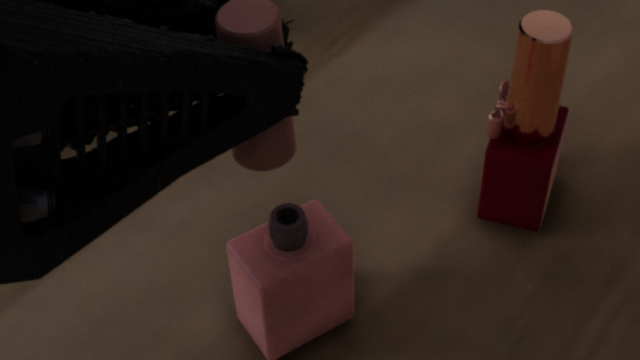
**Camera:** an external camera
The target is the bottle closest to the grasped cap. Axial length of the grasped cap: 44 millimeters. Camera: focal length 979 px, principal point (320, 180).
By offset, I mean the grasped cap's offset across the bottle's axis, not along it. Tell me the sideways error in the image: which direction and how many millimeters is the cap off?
Left, 4.8 mm
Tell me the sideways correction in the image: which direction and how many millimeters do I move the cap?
Right, 4.8 mm
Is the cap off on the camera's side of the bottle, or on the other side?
the other side
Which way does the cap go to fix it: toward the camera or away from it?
Toward the camera, 1.5 mm.
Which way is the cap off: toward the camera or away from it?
Away from the camera, 1.5 mm.
